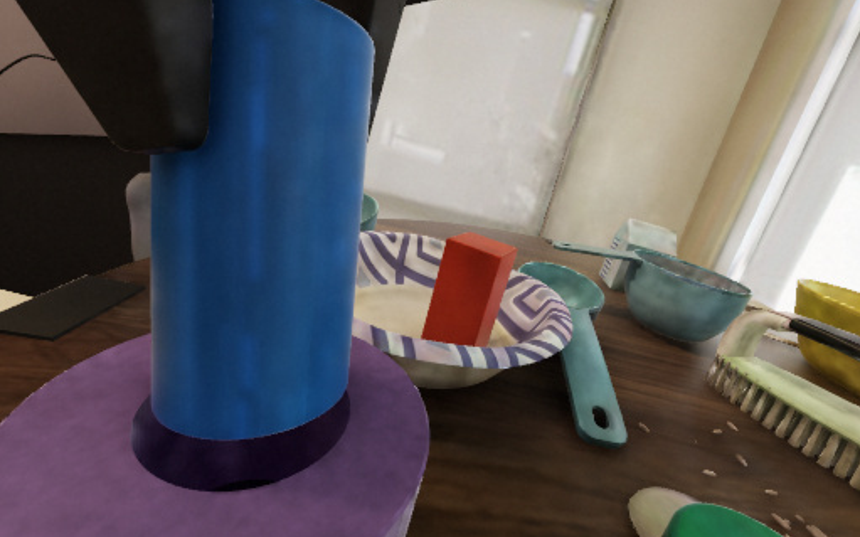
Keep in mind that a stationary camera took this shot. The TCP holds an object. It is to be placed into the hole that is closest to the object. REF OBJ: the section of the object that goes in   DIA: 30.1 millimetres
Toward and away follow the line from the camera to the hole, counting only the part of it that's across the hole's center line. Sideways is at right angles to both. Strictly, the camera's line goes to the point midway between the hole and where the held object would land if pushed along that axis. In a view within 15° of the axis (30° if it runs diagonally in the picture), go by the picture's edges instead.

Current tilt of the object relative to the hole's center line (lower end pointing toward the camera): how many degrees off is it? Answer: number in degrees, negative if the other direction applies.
10
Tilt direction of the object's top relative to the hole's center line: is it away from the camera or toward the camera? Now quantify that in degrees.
away, 10°
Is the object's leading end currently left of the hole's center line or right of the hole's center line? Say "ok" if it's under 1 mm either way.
ok
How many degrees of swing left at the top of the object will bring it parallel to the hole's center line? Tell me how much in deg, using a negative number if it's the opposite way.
-5
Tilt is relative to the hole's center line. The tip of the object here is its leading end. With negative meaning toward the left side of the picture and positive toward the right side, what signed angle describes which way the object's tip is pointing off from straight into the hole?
+5°
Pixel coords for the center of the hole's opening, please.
[254, 406]
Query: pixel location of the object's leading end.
[259, 388]
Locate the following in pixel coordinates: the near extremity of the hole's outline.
[243, 491]
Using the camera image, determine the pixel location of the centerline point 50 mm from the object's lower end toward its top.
[270, 91]
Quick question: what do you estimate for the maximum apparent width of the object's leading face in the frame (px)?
199 px
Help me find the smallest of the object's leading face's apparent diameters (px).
88 px
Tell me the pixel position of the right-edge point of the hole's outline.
[350, 401]
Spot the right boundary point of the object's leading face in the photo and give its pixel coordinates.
[347, 379]
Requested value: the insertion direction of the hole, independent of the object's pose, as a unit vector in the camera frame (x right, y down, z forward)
[-0.25, 0.93, 0.27]
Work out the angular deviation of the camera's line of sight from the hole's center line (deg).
49°
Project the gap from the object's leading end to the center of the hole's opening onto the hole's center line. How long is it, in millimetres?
4 mm
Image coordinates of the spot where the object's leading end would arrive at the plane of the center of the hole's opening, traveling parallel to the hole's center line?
[257, 407]
